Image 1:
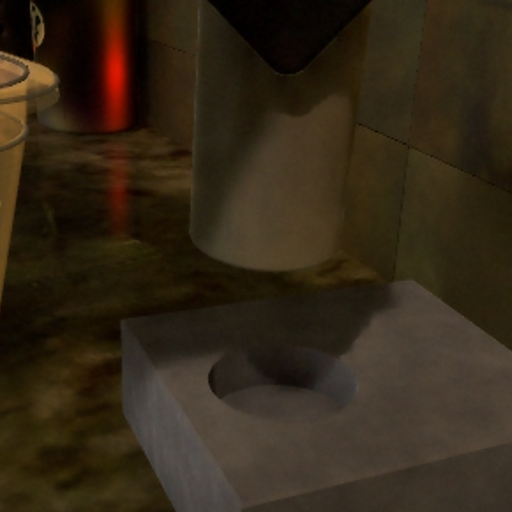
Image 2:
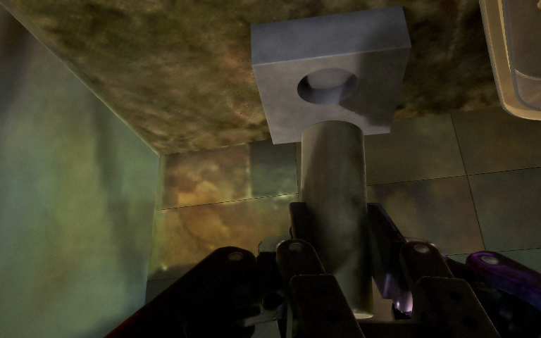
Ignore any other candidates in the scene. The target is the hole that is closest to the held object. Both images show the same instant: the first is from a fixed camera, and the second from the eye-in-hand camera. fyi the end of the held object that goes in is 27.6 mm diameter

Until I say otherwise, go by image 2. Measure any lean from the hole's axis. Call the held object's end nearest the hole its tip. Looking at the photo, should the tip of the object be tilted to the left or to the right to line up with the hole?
To the left.
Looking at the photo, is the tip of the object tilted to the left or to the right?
To the right.
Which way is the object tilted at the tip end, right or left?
Right
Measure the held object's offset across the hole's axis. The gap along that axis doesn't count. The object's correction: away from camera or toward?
Away from the camera.
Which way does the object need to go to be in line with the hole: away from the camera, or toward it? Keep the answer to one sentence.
It needs to go away from the camera.
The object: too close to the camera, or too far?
Too close
